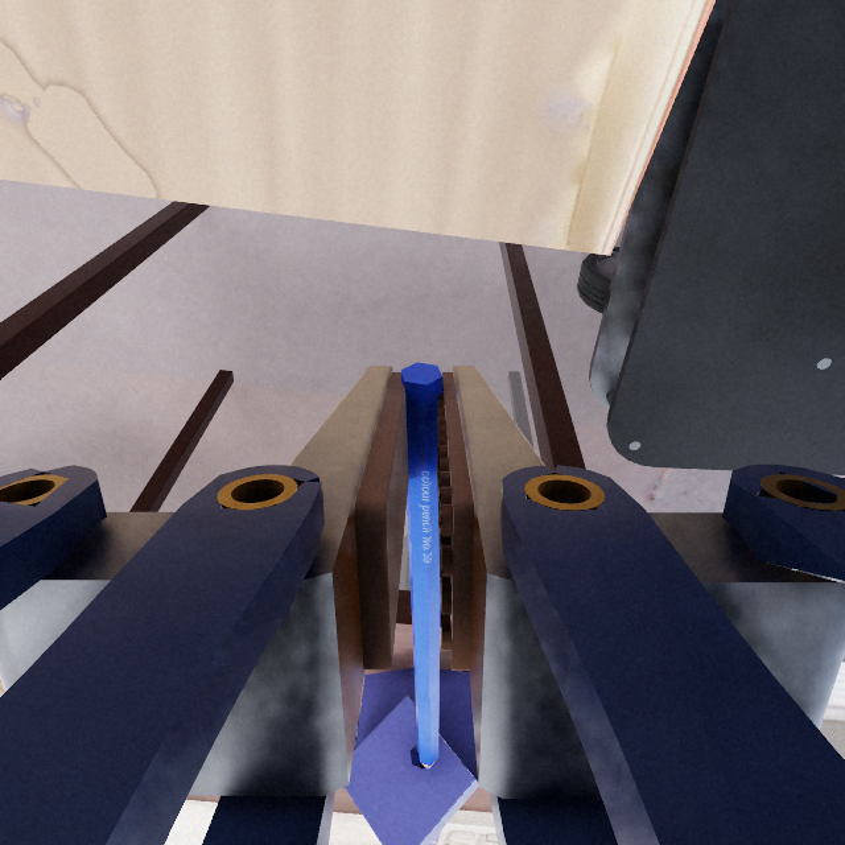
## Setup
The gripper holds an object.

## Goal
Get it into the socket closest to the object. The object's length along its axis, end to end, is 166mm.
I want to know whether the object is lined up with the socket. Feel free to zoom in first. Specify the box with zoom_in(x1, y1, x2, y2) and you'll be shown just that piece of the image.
zoom_in(360, 680, 500, 820)
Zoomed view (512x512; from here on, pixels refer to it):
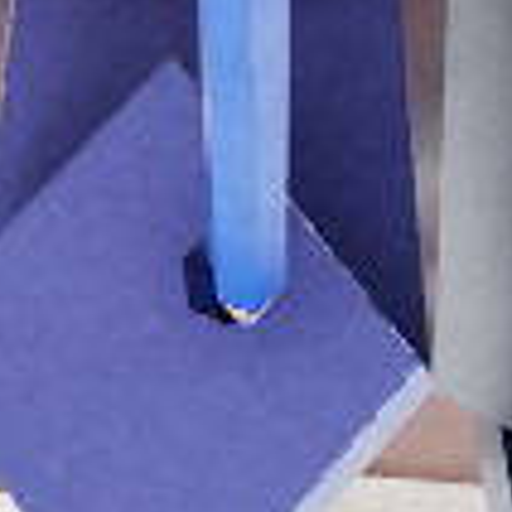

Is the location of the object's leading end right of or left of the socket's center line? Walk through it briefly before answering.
Leading end at (248, 322), socket at (221, 275)
Gap along the axis ≈ 1.2 mm
Pushed straight in, it lands at (250, 323)
Its miss has a component of 28.9 px right
Scale that way ≈ 9.94 px/mm
Offset = 28.9 / 9.94 = 2.9 mm
Final answer: right

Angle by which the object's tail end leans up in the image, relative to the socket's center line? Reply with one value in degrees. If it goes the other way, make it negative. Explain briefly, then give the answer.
Leading end at (248, 322)
50 mm back along its center line: (244, 78)
If it were straight, that would be at (158, 264)
The difference has a component of 187.8 px up in the image
At about 14.25 px/mm, that's 187.8 / 14.25 = 13.2 mm
Its tail end leans asin(13.2 / 50) = 15° that way, so its leading end points down in the image
Final answer: 15

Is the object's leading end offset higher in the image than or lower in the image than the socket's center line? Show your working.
Leading end at (248, 322), socket at (221, 275)
Gap along the axis ≈ 1.2 mm
Pushed straight in, it lands at (250, 323)
Its miss has a component of 48.4 px down in the image
Scale that way ≈ 11.92 px/mm
Offset = 48.4 / 11.92 = 4.1 mm
Final answer: lower
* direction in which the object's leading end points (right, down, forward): [0.01, 0.80, 0.60]
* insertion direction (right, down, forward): [0.15, 0.61, 0.78]
